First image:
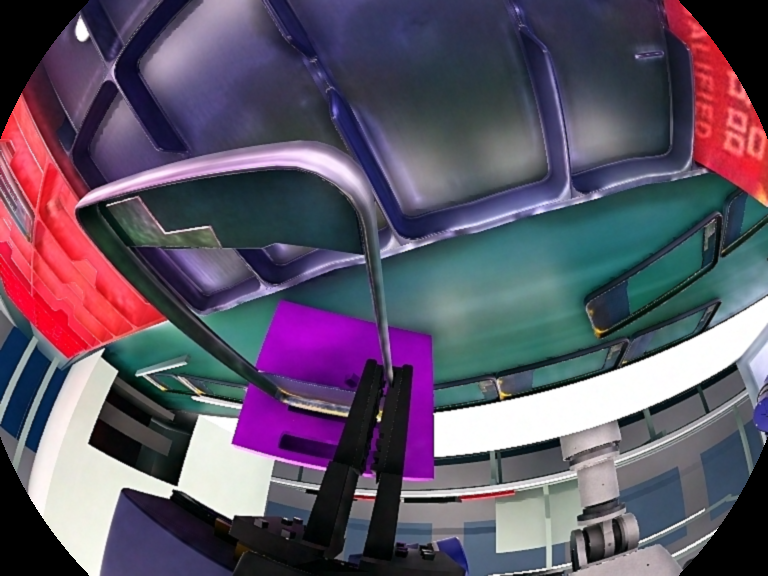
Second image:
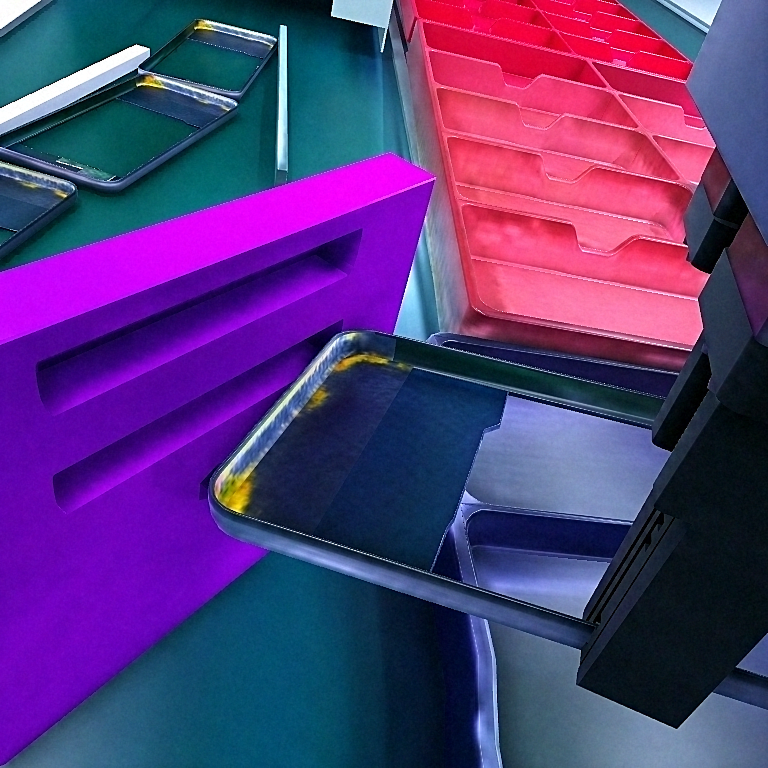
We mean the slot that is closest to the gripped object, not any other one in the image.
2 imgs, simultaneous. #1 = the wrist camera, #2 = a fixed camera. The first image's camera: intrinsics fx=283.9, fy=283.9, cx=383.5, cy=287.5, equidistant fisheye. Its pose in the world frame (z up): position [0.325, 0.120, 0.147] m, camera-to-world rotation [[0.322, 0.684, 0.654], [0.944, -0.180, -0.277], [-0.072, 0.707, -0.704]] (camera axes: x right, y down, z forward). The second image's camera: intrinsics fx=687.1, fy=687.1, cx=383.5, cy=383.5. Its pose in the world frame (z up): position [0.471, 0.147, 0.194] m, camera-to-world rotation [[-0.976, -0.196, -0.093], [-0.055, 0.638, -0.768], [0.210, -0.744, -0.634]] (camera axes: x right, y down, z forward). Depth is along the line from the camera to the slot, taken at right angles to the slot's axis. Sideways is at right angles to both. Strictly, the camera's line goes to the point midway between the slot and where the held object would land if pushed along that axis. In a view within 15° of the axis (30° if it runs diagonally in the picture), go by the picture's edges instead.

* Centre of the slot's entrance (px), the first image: (347, 414)
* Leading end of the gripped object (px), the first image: (337, 409)
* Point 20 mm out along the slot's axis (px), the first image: (352, 405)
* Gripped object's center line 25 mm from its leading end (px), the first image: (327, 401)
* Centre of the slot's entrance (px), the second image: (223, 403)
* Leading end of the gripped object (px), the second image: (280, 407)
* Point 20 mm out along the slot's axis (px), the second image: (286, 453)
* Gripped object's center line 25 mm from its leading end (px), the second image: (384, 434)
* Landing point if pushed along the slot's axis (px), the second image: (250, 384)
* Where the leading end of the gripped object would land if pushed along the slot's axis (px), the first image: (335, 414)

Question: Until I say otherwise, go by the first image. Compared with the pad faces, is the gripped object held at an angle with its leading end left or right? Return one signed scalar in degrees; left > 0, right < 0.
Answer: 0

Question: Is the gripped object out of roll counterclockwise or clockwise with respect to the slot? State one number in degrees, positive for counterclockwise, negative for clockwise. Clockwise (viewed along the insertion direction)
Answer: -4

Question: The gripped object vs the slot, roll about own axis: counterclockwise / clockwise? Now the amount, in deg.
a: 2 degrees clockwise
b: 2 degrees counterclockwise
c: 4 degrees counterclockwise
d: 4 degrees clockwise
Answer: d

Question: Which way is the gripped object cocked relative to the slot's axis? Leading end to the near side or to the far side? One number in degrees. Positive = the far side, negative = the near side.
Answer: 15

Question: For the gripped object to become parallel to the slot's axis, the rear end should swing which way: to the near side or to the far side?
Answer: Far side

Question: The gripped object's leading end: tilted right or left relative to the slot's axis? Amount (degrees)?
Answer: 15 degrees right

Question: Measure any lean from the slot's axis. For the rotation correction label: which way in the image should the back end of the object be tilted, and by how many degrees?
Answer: Right, 15°

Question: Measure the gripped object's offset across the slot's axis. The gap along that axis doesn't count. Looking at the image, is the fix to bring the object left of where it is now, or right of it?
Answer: The fix is to bring it right.

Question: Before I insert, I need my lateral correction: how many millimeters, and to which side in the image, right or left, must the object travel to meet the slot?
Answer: 7.4 mm, right

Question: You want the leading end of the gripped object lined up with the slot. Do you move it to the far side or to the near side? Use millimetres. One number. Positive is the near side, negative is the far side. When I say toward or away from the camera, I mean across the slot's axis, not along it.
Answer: -3.8

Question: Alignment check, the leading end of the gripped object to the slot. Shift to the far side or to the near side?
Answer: Far side
